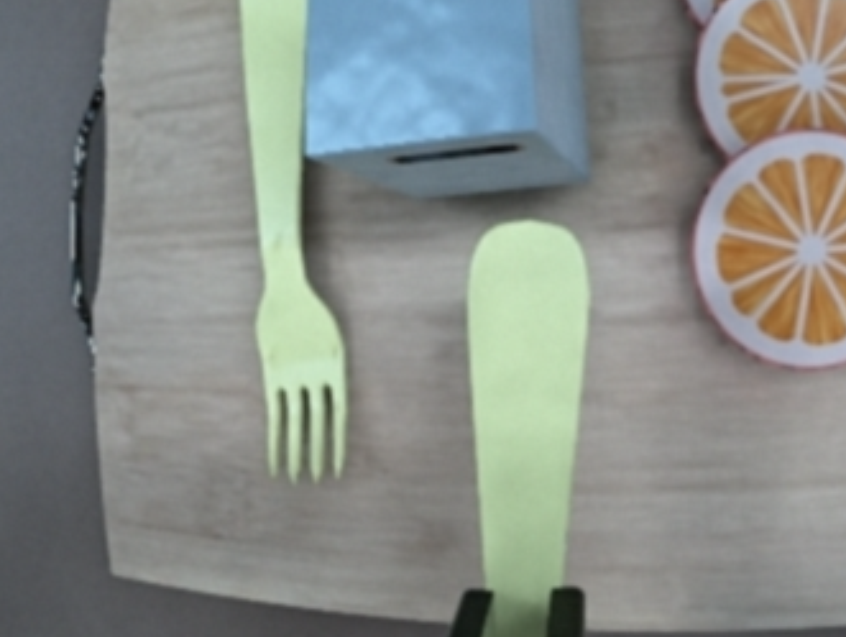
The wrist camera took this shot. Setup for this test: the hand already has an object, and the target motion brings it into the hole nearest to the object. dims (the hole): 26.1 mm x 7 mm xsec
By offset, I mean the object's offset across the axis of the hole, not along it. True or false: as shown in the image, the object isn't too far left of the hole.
True

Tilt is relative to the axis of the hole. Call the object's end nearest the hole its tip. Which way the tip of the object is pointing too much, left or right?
It points too much to the right.

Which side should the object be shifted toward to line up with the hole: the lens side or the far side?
the far side

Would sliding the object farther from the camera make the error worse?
No
